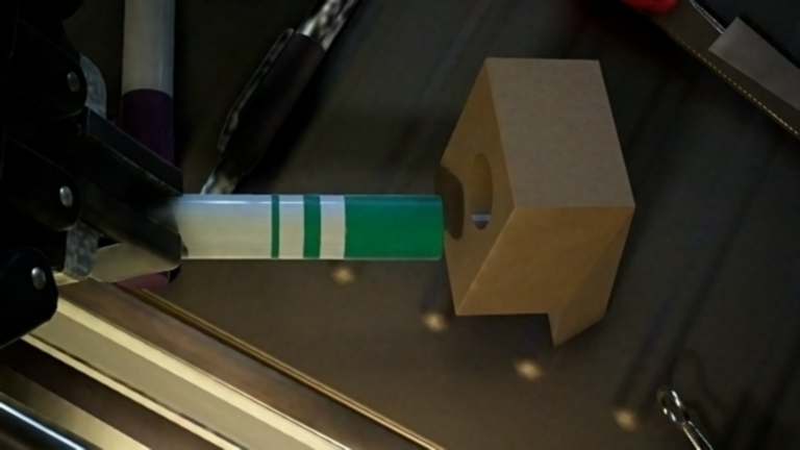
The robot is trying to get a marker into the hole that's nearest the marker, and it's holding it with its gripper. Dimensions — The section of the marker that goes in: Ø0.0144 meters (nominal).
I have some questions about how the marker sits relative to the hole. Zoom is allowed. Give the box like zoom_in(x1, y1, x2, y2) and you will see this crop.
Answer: zoom_in(220, 100, 570, 450)
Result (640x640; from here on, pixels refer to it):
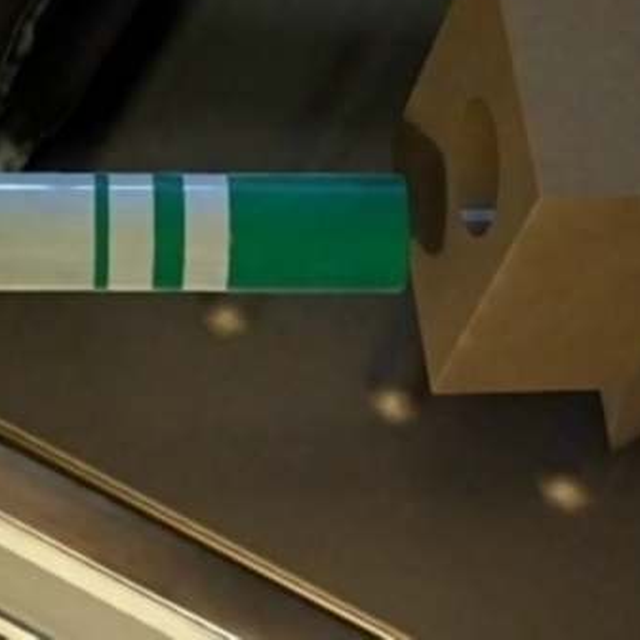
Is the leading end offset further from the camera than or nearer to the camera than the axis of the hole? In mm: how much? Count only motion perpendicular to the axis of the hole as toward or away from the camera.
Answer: 6.1 mm further
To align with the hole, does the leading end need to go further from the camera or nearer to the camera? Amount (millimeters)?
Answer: 6.1 mm nearer
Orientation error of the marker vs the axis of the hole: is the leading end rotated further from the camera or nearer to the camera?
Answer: Nearer
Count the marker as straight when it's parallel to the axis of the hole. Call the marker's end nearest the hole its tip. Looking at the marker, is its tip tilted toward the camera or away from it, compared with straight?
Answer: toward
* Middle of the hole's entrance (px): (476, 167)
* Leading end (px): (402, 233)
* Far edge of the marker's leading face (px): (393, 232)
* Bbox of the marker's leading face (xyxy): [394, 175, 410, 291]
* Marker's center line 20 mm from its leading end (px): (240, 232)
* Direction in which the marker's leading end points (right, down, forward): [0.99, 0.01, 0.11]
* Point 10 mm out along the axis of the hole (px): (397, 167)
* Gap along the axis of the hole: 7.8 mm
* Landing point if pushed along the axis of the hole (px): (462, 232)
